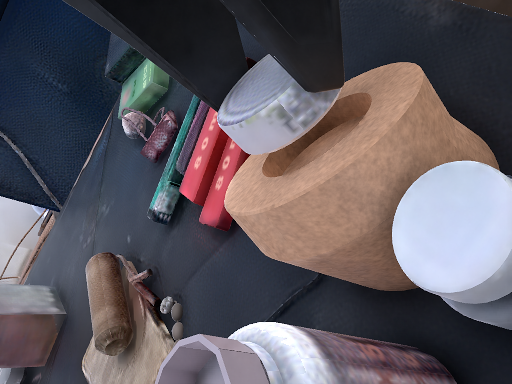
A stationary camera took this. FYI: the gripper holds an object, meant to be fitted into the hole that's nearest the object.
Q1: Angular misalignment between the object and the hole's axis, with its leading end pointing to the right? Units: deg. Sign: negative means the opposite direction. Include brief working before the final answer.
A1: Leading end at (293, 111)
10 mm back along its center line: (272, 86)
If it were straight, that would be at (273, 84)
The difference has a component of 1.8 px to the left
At about 3.55 px/mm, that's 1.8 / 3.55 = 0.5 mm
Its rear end leans asin(0.5 / 10) = 3° that way, so its leading end points to the right
Answer: 3

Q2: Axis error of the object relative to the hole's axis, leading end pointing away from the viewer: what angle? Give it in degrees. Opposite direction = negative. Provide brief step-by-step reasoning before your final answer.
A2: If it were straight, the object would be seen about 77° from end-on
It's seen about 68° from end-on
Its rear end leans 77 - 68 = 9° toward the viewer, so its leading end points away from the viewer
Answer: 9

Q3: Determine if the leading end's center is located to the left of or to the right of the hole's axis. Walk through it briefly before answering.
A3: Leading end at (293, 111), hole at (314, 134)
Gap along the axis ≈ 8.7 mm
Pushed straight in, it lands at (310, 134)
Its miss has a component of 3.7 px to the left
Scale that way ≈ 3.41 px/mm
Offset = 3.7 / 3.41 = 1.1 mm
Answer: left
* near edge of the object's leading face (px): (309, 133)
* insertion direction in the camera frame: [0.60, 0.74, 0.31]
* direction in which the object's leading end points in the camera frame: [0.62, 0.64, 0.44]
